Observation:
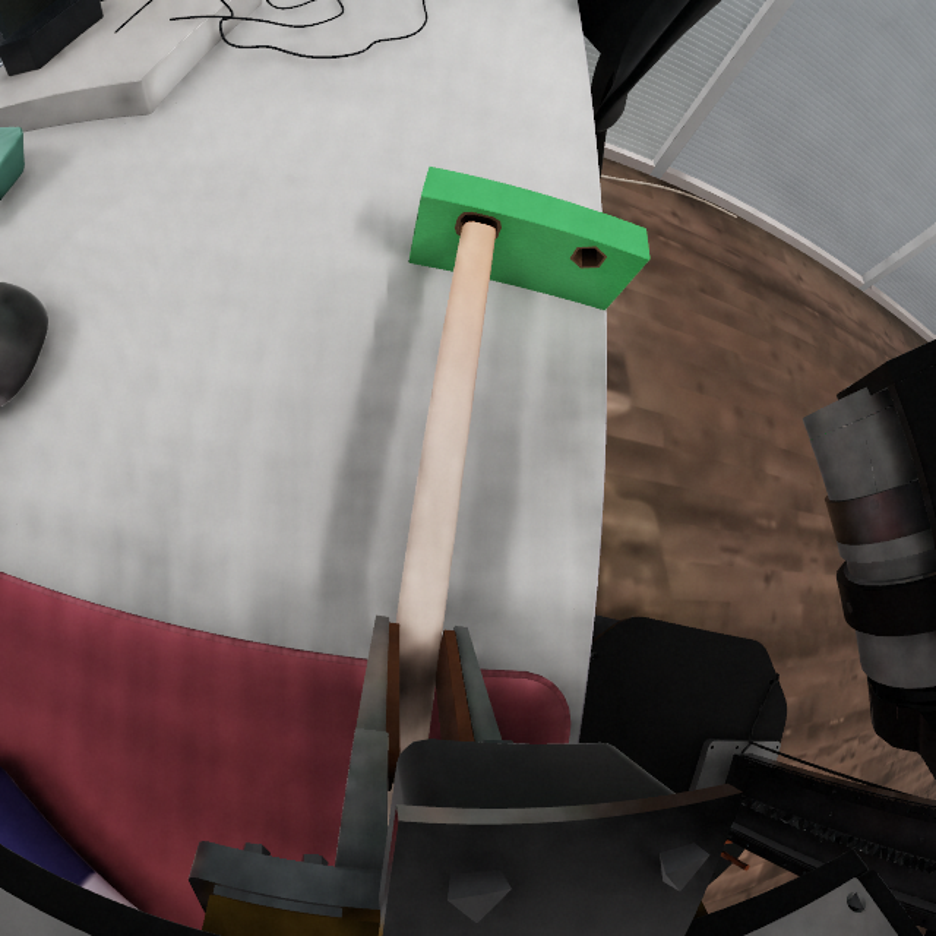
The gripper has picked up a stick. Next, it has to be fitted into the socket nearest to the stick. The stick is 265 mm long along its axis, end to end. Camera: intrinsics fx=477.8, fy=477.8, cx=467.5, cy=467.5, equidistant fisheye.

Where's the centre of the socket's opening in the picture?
(477, 227)

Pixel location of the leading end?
(478, 233)

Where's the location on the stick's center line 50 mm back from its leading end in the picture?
(461, 334)

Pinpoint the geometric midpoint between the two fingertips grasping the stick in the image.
(417, 646)

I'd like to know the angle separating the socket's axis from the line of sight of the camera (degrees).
46°

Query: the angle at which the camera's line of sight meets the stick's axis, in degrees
45°

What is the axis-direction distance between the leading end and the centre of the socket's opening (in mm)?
6.0 mm

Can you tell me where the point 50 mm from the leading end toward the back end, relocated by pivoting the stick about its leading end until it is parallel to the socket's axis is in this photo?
(463, 336)

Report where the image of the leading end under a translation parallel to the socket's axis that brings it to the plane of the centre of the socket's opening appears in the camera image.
(479, 223)

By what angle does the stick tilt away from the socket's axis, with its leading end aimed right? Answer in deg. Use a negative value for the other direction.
1

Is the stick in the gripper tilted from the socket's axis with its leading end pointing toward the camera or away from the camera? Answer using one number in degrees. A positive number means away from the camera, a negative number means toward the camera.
1

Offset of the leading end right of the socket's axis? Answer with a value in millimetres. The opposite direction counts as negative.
0.5

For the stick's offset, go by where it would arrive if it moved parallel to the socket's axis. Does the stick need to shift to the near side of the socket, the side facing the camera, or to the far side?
far
